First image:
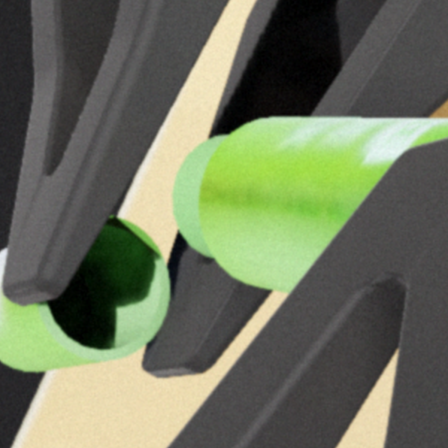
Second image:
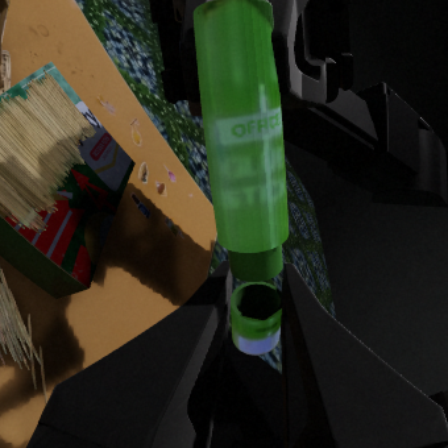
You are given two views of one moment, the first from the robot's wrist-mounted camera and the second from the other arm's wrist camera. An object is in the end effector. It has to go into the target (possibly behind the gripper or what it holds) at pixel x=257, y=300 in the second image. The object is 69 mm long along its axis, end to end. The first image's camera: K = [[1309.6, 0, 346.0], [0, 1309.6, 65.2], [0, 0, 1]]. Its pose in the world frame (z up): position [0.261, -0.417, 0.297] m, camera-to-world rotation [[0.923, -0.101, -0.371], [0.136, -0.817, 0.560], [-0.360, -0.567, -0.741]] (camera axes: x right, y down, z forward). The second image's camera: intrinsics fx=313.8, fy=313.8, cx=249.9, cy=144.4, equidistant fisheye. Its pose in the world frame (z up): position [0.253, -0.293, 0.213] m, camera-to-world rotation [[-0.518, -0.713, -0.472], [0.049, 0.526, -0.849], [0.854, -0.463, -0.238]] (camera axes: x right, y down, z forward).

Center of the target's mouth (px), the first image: (104, 286)
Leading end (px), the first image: (227, 196)
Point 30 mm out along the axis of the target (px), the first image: (214, 256)
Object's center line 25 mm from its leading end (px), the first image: (348, 209)
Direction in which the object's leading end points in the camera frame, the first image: [-0.57, 0.03, 0.82]
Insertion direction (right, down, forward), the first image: [-0.56, 0.25, 0.79]
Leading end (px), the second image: (256, 266)
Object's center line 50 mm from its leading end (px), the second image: (239, 81)
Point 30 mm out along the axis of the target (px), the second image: (259, 235)
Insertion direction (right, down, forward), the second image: [-0.01, 0.93, 0.38]
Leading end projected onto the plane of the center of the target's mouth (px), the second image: (254, 319)
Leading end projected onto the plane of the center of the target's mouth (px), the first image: (134, 228)

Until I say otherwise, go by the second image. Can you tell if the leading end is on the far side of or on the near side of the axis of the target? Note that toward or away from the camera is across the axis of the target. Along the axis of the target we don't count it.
Near side

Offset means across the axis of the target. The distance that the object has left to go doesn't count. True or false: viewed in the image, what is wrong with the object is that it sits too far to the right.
False

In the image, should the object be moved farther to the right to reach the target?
Yes

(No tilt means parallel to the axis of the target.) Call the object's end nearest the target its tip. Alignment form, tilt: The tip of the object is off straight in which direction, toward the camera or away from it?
The tip is off straight by 11.0° toward the camera.

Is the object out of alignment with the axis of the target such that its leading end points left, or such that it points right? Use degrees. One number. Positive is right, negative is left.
6.1

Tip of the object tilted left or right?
Right

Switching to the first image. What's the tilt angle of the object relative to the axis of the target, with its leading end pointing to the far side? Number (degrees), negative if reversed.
2.9
